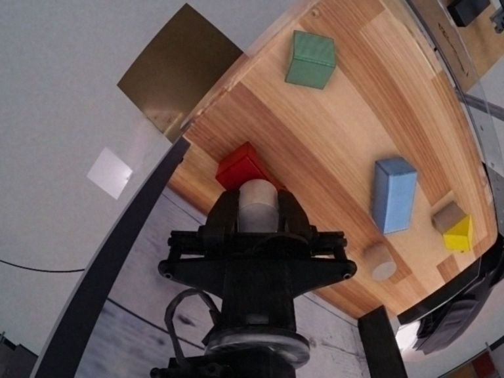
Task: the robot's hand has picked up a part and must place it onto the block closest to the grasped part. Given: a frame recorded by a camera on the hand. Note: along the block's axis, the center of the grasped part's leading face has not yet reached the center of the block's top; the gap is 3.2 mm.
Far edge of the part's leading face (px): (257,212)
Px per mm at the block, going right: 1.4
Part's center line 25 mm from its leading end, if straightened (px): (258,217)
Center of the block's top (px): (256,196)

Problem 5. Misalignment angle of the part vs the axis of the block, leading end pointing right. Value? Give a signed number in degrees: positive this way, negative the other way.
0.4
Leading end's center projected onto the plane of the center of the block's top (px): (257,194)
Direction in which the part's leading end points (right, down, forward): [0.02, -0.51, 0.86]
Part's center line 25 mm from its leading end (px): (257,217)

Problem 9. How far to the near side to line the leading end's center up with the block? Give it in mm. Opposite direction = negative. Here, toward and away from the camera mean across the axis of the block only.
-2.3
